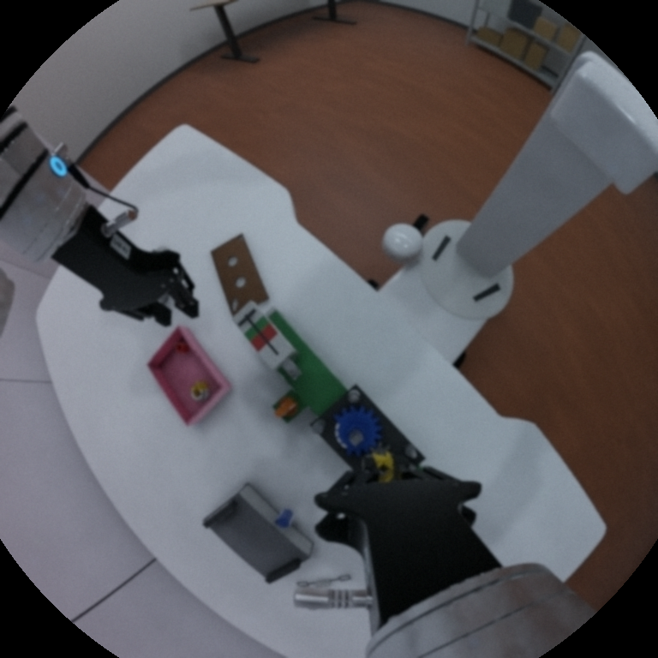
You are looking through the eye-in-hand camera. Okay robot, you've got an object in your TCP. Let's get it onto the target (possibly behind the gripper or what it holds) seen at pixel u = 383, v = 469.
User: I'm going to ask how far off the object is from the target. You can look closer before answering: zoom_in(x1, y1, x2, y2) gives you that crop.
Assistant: zoom_in(340, 420, 440, 520)
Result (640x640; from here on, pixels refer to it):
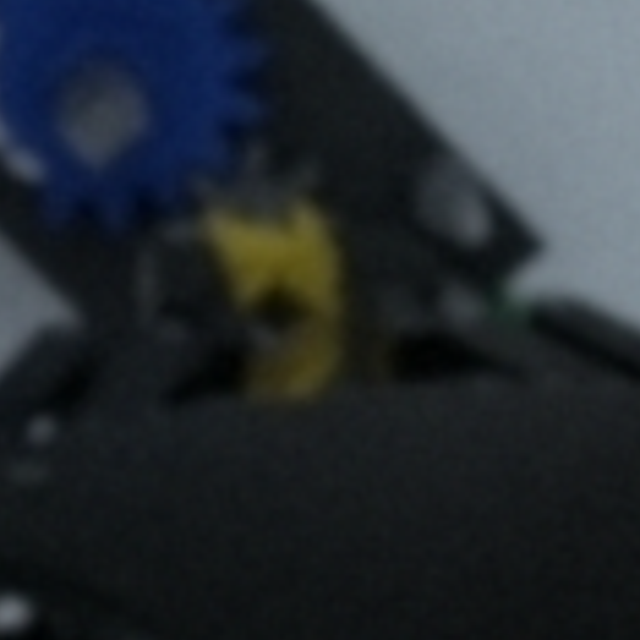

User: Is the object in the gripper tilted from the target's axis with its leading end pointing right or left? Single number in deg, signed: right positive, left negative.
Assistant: -6

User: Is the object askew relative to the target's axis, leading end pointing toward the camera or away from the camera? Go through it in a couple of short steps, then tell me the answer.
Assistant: If it were straight, the object would be seen about 22° from end-on
It's seen about 13° from end-on
Its tail end leans 22 - 13 = 9° toward the camera, so its leading end points away from the camera
Final answer: Away

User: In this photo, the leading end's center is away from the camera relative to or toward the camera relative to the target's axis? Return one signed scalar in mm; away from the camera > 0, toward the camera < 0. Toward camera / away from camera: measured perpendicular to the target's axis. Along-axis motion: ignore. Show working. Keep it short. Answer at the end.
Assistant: Leading end at (261, 313), target at (274, 314)
Gap along the axis ≈ 3.6 mm
Pushed straight on, it lands at (259, 303)
Its miss has a component of 15.3 px toward the camera
Scale that way ≈ 7.07 px/mm
Offset = 15.3 / 7.07 = 2.2 mm
Final answer: -2.2

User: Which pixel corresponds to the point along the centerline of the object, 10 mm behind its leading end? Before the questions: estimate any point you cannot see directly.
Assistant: (274, 327)

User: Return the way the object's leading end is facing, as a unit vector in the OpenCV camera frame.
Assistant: [0.04, 0.33, 0.94]

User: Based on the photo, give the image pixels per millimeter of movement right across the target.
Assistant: 8.0
